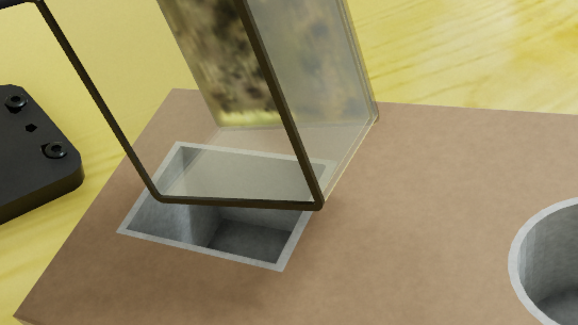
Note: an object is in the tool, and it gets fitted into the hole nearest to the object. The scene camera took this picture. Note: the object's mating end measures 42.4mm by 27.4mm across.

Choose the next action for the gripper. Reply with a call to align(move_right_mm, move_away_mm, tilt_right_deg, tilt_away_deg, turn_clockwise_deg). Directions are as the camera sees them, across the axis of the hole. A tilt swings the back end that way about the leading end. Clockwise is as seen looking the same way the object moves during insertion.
align(-11.9, 11.6, -1, -13, 1)
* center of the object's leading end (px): [266, 165]
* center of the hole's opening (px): [223, 198]
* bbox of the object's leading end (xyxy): [159, 123, 382, 214]
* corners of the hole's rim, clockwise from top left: [180, 145], [326, 164], [277, 264], [125, 229]
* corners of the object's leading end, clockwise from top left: [222, 130], [382, 123], [327, 214], [159, 204]
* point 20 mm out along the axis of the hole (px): [189, 139]
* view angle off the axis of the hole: 46 degrees
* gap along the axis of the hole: 13.8 mm
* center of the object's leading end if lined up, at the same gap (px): [200, 158]
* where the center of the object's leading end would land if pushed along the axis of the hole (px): [284, 206]
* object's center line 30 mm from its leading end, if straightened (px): [213, 47]
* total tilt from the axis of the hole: 13 degrees
